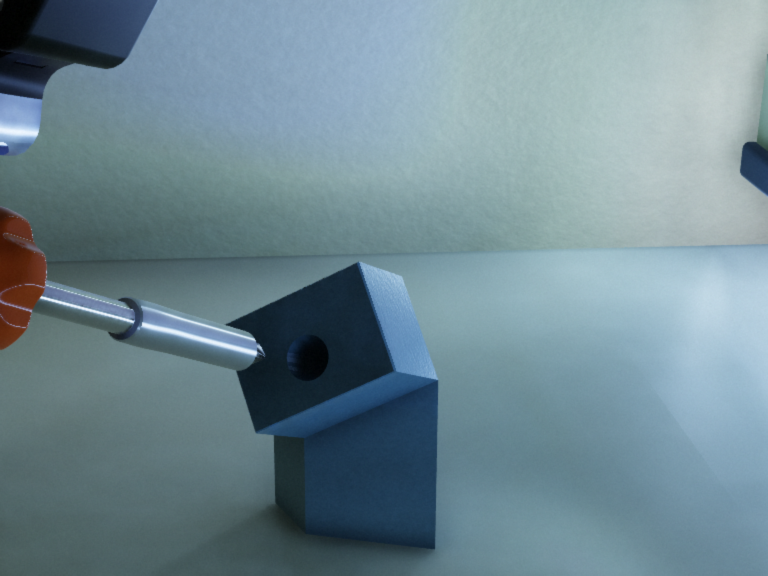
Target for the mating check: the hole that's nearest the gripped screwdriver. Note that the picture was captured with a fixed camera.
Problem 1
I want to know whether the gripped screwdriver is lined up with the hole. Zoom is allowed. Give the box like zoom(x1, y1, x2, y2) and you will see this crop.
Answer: zoom(190, 300, 360, 470)
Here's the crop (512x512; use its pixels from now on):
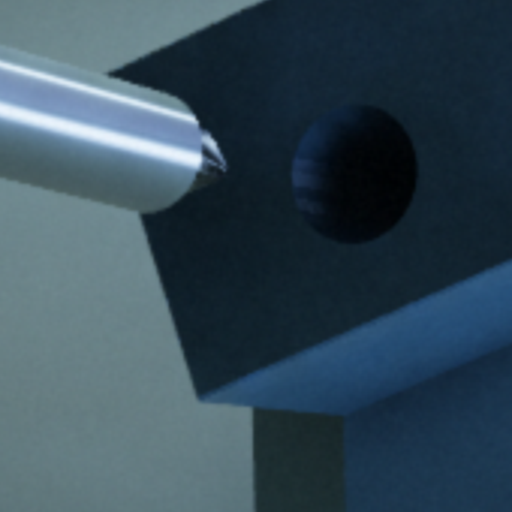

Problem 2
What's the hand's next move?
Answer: Tilt the gripped screwdriver's rear end 2° toward the bottom of the picture and 4° nearer to the camera, pivoting on its leading end. Shift the gripped screwdriver 0.20 cm toward the top of the picture. Then guide it straight in.
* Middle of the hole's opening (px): x=354, y=173
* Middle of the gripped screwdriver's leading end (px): x=223, y=172
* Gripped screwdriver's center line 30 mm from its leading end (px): x=24, y=118
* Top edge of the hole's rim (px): x=367, y=104
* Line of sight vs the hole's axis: 27°
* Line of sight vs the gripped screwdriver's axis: 33°
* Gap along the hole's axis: 2.23 cm
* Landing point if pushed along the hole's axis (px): x=343, y=194
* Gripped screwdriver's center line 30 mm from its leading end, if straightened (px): x=42, y=138
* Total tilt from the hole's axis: 5°
